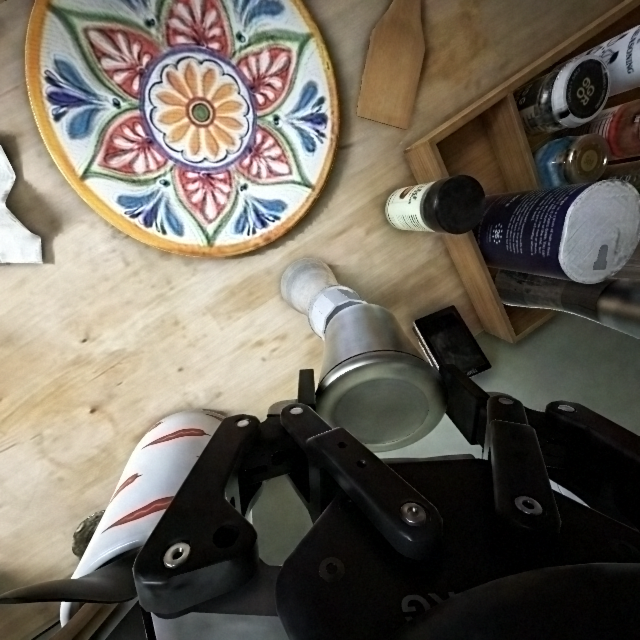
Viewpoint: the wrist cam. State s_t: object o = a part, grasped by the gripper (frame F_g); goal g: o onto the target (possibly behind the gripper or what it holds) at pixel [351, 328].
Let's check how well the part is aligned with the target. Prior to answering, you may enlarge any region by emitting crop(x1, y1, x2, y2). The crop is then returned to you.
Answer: crop(270, 240, 490, 460)
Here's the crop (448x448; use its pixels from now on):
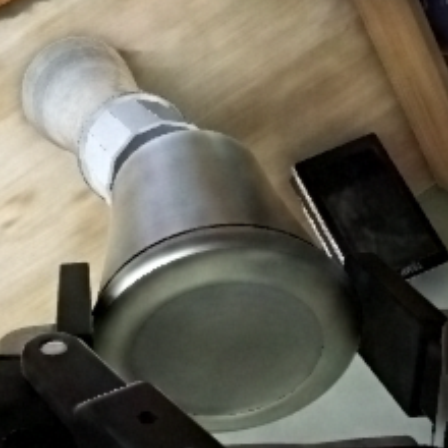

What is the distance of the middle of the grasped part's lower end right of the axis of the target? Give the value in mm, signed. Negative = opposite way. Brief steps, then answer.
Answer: Leading end at [188, 195], target at [166, 179]
Gap along the axis ≈ 24.5 mm
Pushed straight on, it lands at [164, 173]
Its miss has a component of 2.2 px left
Scale that way ≈ 2.78 px/mm
Offset = 2.2 / 2.78 = 0.8 mm
So: -0.8

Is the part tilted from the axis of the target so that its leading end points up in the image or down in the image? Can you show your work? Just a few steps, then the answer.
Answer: Leading end at [188, 195]
50 mm back along its center line: [216, 312]
If it were straight, that would be at [258, 262]
The difference has a component of 52.4 px down in the image
At about 3.72 px/mm, that's 52.4 / 3.72 = 14.1 mm
Its tail end leans asin(14.1 / 50) = 16° that way, so its leading end points up in the image
So: Up

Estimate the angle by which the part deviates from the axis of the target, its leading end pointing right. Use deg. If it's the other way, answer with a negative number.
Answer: 10

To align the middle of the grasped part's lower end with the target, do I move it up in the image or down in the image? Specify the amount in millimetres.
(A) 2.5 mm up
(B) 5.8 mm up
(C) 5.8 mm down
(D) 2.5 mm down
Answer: D
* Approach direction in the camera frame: [-0.22, -0.27, 0.94]
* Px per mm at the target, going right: 2.8
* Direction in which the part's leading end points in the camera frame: [-0.03, -0.54, 0.84]
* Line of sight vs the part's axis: 37°
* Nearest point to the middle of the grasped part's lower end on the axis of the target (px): [190, 203]
